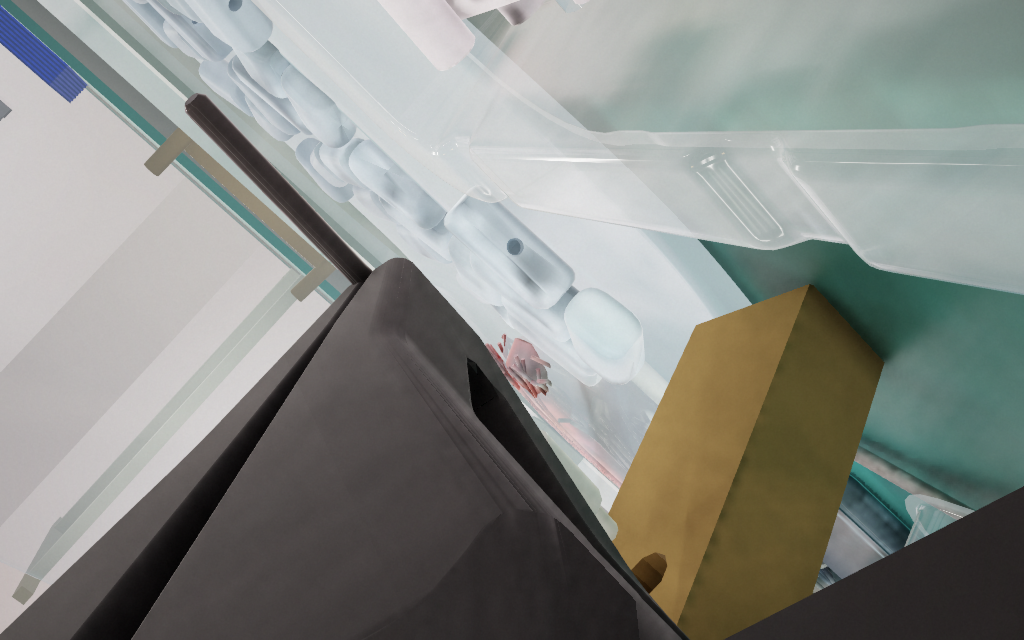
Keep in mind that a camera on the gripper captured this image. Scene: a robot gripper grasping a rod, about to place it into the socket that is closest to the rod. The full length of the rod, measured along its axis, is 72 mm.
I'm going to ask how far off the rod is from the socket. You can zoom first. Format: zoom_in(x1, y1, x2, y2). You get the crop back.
zoom_in(570, 490, 710, 630)
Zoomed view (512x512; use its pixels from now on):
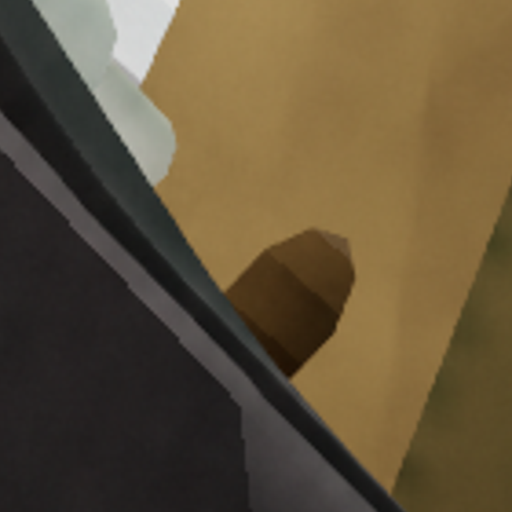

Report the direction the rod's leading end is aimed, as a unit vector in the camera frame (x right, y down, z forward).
[0.54, 0.63, 0.56]

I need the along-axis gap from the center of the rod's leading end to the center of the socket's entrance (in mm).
6.7 mm

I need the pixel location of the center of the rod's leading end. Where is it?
[141, 162]

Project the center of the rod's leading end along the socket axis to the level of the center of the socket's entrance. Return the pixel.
[272, 278]

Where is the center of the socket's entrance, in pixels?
[276, 313]

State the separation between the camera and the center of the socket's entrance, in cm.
13.2 cm

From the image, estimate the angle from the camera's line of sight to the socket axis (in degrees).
58 degrees

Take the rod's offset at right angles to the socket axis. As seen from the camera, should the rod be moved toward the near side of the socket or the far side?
near

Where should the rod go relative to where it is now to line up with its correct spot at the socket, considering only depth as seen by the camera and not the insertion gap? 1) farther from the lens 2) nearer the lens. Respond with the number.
2

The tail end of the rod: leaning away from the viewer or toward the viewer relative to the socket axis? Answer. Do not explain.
toward

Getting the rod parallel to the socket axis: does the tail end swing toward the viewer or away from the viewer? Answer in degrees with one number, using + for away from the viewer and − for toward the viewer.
+17

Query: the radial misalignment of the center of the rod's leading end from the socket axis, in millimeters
1.8 mm
